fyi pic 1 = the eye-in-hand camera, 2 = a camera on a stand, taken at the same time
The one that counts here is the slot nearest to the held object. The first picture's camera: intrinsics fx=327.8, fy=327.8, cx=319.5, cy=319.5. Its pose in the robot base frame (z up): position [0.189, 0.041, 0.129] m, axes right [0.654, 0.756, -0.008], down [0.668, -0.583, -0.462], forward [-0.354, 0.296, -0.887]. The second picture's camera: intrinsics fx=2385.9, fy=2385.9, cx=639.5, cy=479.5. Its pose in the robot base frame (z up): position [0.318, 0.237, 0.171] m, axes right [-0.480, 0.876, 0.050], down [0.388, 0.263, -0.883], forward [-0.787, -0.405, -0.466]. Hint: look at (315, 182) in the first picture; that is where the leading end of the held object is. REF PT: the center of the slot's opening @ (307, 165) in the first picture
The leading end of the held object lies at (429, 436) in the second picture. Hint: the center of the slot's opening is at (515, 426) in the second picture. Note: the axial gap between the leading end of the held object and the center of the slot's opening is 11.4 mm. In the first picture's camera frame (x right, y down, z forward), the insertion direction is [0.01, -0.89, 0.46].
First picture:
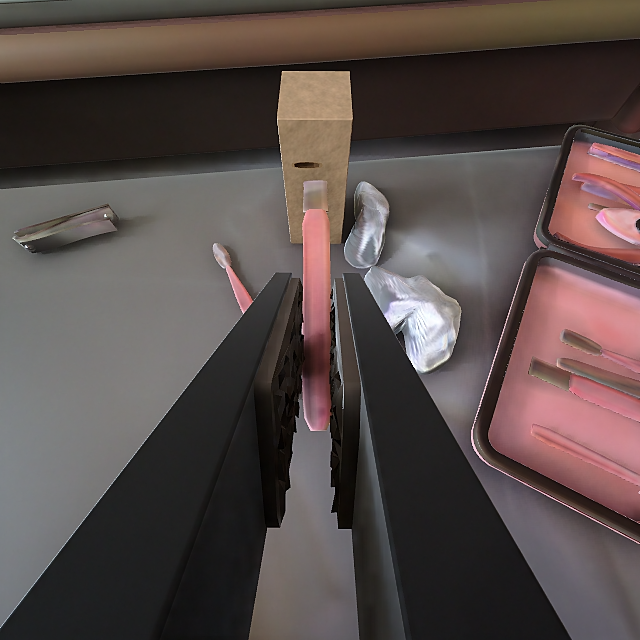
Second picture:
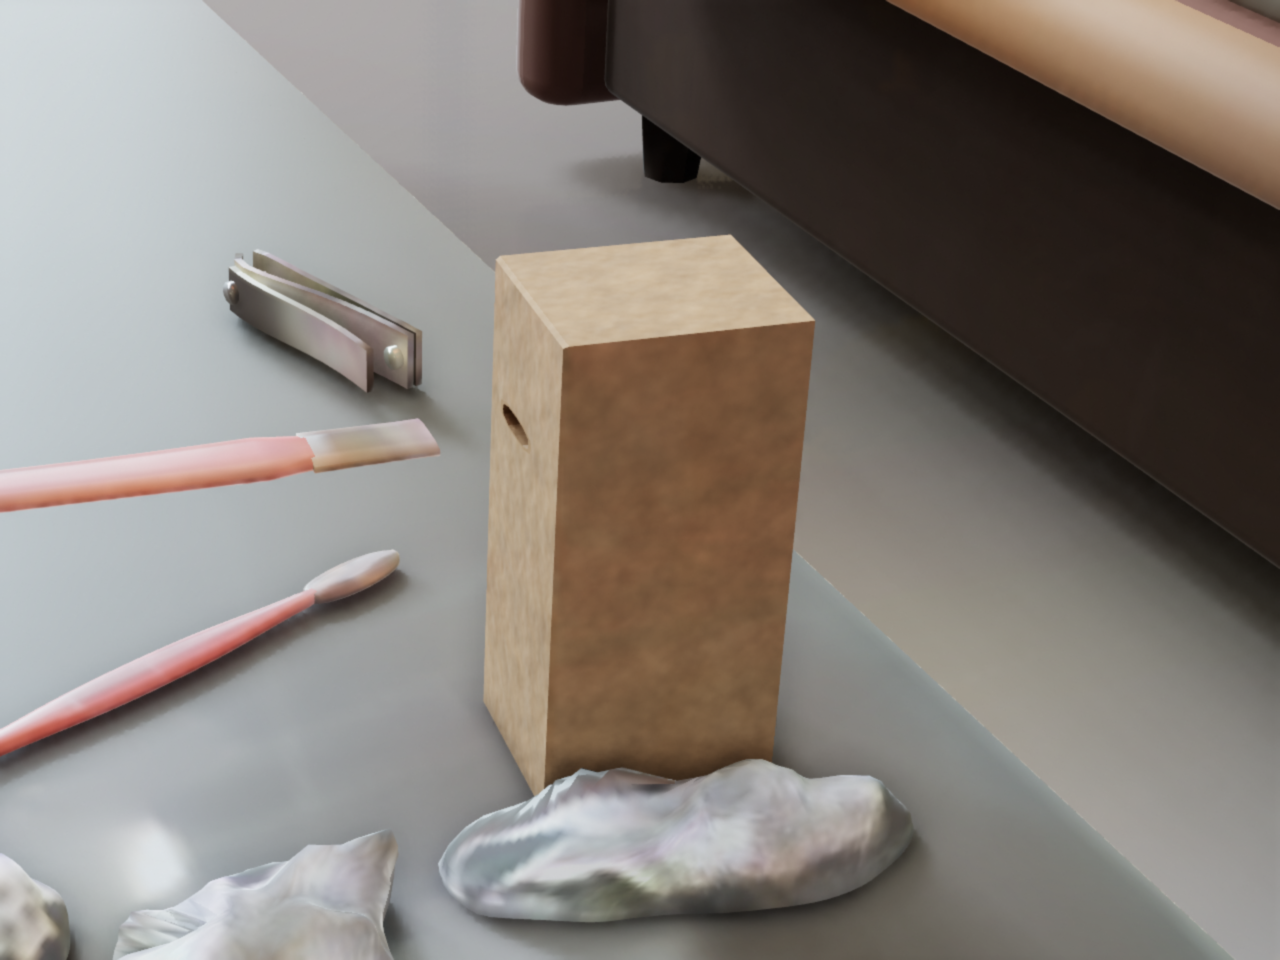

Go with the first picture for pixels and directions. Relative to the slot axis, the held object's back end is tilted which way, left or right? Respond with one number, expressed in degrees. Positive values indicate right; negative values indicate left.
+1.2
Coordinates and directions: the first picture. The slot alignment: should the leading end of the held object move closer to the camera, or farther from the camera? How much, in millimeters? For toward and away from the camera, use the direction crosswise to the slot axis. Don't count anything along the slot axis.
1.9 mm farther
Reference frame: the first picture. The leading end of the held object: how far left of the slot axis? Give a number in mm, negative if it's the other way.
-3.3
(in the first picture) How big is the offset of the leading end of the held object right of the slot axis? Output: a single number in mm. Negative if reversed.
+3.3
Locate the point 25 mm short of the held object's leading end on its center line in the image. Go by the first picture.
(316, 235)
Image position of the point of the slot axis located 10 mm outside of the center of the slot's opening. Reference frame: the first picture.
(306, 183)
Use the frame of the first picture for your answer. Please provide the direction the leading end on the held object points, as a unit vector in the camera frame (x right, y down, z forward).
[-0.02, -0.89, 0.46]
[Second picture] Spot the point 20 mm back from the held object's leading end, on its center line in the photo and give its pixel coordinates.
(257, 458)
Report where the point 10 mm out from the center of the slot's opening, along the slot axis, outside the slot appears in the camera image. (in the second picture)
(433, 435)
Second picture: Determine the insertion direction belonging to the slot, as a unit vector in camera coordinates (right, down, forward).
[0.94, -0.12, 0.33]
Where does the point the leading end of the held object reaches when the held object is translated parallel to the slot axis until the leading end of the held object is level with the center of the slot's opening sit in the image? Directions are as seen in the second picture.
(524, 425)
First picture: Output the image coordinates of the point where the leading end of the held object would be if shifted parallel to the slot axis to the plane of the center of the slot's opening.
(315, 161)
